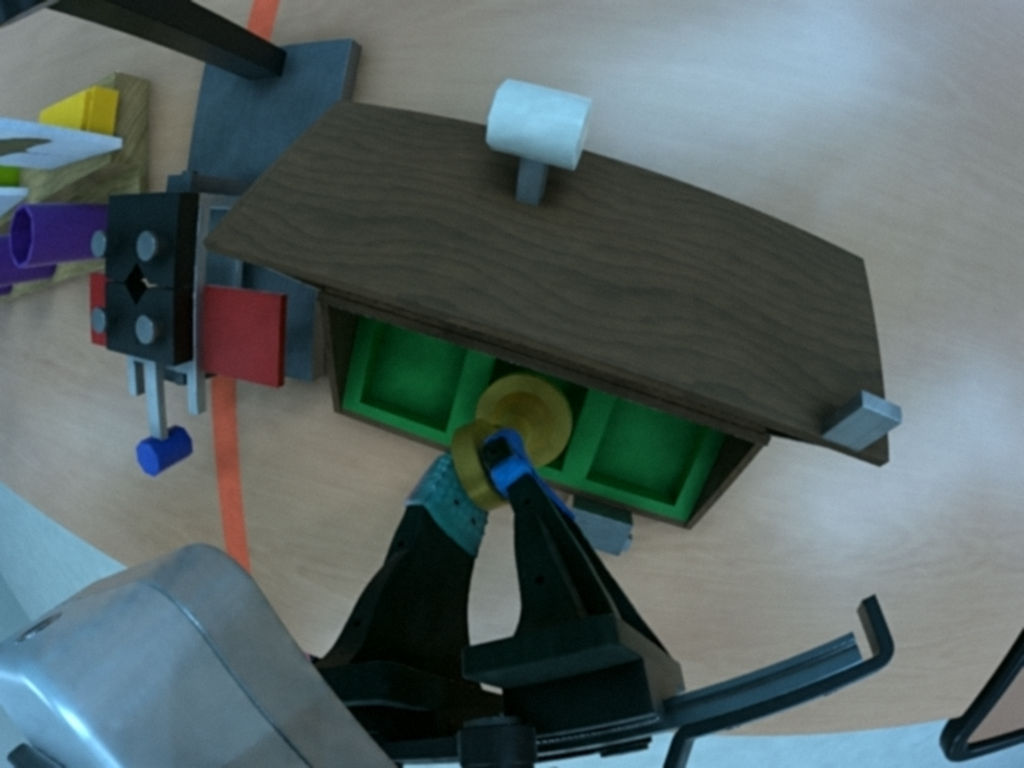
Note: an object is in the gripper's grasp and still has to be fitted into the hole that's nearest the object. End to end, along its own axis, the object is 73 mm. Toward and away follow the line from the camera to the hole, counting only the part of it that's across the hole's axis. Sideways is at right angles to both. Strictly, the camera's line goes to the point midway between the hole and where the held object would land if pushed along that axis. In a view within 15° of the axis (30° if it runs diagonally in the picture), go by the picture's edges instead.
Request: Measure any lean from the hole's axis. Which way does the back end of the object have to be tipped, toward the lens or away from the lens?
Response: Away from the lens
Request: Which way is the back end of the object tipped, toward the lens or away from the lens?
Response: Toward the lens
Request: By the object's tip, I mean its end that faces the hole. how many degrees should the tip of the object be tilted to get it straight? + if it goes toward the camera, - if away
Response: +2°
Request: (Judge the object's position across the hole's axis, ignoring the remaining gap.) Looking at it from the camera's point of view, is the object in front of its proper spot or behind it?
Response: behind
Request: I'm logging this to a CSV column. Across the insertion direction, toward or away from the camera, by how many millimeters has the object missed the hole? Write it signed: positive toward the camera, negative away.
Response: -1.9
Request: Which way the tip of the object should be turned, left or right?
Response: It should be turned to the left.
